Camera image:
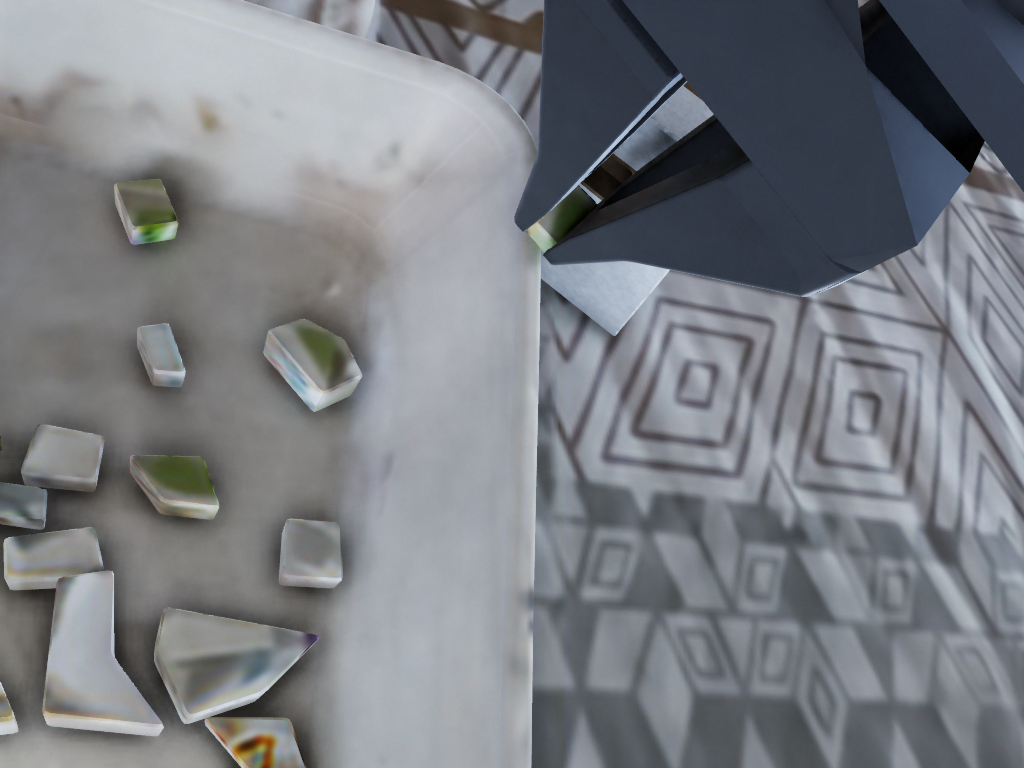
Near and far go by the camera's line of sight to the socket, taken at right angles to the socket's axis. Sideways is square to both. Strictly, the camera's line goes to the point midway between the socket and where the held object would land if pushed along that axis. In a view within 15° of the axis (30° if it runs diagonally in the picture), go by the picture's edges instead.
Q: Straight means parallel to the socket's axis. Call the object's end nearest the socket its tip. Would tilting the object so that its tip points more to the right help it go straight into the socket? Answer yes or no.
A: no

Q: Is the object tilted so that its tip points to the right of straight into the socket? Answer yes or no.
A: yes

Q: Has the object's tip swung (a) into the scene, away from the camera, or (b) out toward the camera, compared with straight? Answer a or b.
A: b

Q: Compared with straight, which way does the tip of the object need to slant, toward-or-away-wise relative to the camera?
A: Away from the camera

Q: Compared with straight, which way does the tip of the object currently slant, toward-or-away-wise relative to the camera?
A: Toward the camera

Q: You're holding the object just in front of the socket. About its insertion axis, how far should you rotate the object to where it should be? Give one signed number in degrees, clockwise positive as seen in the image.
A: -7°

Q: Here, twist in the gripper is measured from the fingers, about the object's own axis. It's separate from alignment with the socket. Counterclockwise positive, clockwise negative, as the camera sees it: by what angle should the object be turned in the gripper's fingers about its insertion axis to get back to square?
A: -7°

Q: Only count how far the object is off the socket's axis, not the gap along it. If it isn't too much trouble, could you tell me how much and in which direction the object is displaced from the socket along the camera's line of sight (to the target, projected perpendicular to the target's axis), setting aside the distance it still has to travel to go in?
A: 3 mm toward the camera
